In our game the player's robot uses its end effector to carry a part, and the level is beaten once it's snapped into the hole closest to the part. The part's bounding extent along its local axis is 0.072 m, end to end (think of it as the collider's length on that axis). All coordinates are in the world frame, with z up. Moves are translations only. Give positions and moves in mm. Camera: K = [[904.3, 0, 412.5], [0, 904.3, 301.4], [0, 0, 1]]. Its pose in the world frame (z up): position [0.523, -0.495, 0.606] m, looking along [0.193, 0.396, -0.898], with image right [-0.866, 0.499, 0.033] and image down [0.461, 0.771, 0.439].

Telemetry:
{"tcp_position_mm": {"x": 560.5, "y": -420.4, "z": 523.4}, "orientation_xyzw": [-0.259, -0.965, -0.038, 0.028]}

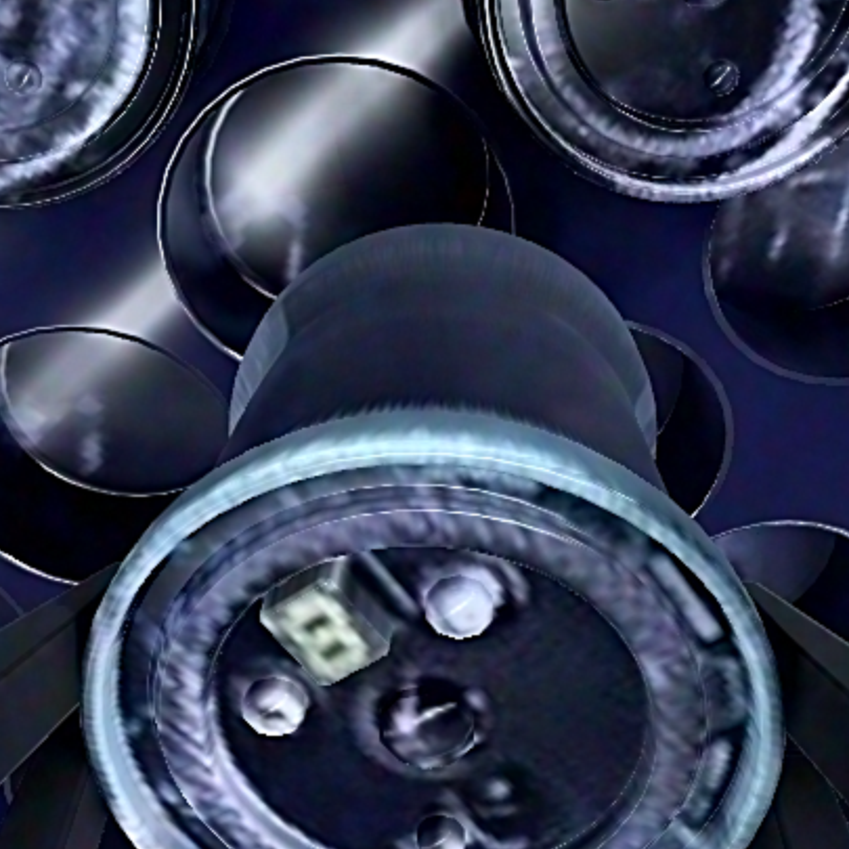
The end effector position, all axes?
{"x": 560.5, "y": -420.4, "z": 523.4}
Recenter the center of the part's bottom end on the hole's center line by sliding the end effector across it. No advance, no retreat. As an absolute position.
{"x": 569.2, "y": -443.6, "z": 523.4}
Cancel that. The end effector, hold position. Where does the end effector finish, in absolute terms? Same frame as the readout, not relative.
{"x": 560.5, "y": -420.4, "z": 523.4}
